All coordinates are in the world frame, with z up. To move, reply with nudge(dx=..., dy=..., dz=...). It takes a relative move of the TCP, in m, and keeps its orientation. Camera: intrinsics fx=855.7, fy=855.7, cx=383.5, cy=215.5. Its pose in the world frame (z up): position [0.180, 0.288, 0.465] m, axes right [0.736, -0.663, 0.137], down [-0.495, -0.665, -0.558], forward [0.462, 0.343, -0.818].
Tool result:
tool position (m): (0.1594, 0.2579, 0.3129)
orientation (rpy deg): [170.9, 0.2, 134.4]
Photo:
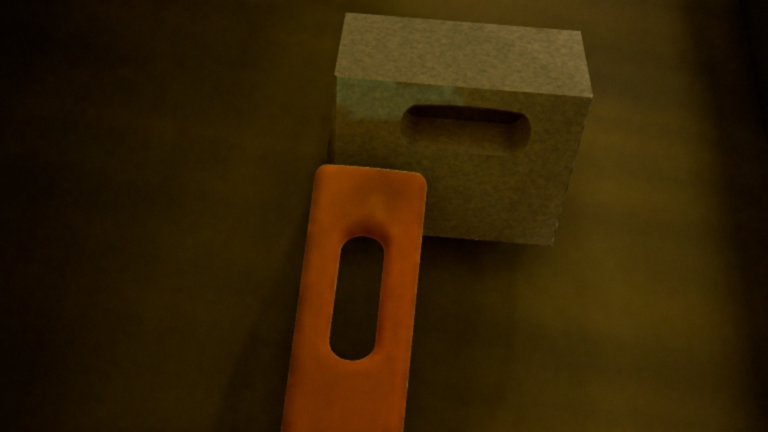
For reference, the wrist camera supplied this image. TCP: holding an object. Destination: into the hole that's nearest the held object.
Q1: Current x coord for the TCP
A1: 0.1594 m
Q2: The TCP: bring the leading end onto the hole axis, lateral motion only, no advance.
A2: nudge(dx=0.0131, dy=-0.0139, dz=0.0013)
